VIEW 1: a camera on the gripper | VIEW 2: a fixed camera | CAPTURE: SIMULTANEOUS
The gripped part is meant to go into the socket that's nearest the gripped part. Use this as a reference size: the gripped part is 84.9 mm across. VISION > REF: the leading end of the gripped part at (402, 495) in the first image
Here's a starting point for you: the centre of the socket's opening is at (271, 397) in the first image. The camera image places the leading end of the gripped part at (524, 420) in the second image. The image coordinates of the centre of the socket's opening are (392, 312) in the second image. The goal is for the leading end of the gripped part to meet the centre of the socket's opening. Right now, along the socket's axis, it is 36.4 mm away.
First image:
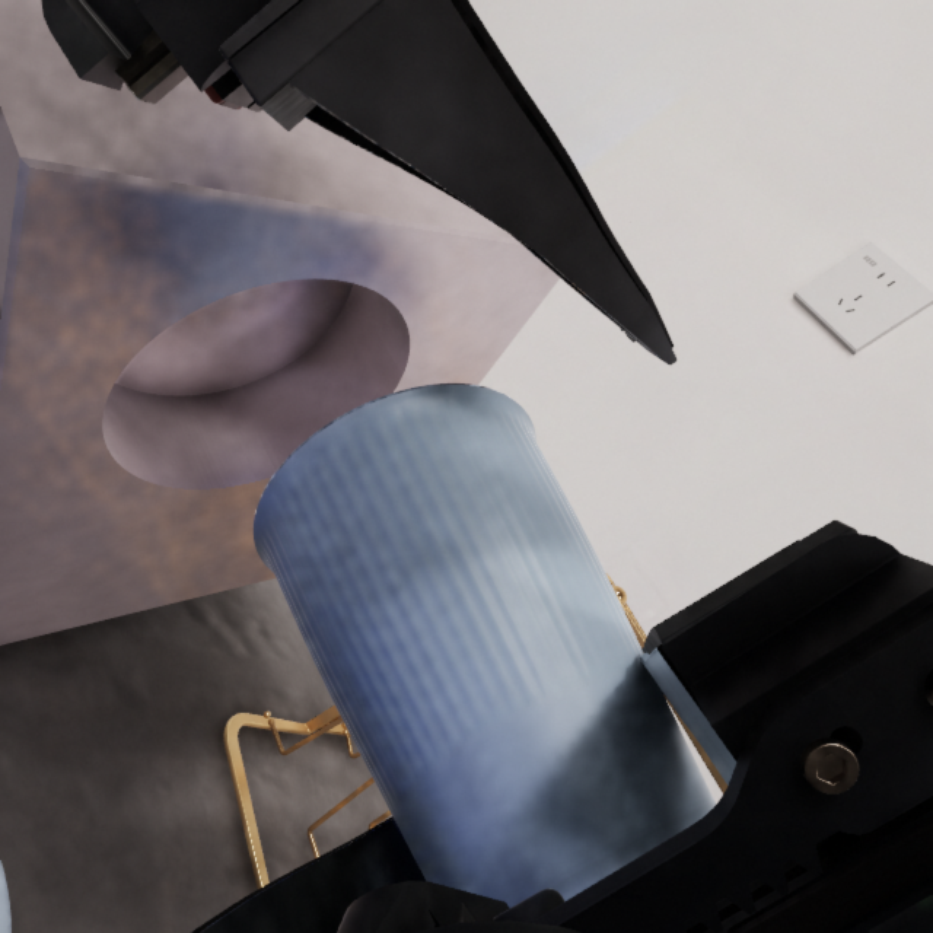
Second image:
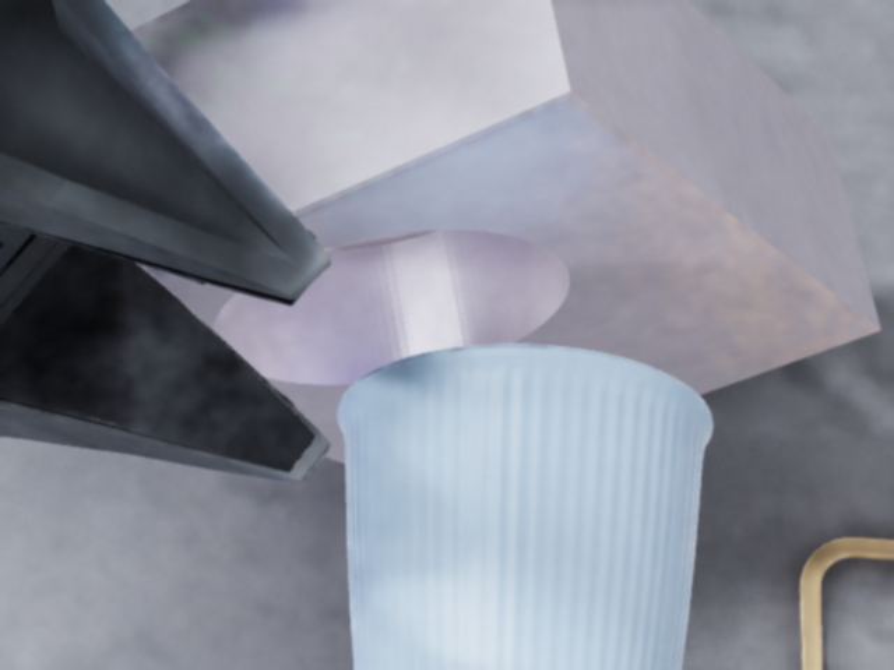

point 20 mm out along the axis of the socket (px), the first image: (299, 454)
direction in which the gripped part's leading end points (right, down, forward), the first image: [-0.42, -0.71, 0.56]
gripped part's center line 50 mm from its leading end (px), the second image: (517, 632)
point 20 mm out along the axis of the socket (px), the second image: (405, 390)
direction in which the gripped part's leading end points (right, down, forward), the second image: [0.04, -0.91, 0.42]
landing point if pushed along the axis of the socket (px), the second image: (496, 276)
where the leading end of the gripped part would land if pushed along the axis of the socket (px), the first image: (349, 399)
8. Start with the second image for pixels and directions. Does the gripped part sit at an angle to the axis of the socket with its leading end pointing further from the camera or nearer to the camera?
further
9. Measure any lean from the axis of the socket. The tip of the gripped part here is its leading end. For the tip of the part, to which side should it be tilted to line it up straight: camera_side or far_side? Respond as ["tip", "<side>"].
["tip", "camera_side"]
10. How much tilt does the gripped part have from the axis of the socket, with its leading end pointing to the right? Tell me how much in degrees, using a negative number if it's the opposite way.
12
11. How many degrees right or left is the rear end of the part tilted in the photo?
12° left.
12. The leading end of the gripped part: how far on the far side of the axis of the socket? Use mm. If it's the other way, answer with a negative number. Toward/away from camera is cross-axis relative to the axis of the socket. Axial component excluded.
-10
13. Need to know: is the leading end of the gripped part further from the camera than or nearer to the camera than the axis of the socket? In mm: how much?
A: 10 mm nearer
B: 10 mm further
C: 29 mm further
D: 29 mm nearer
A
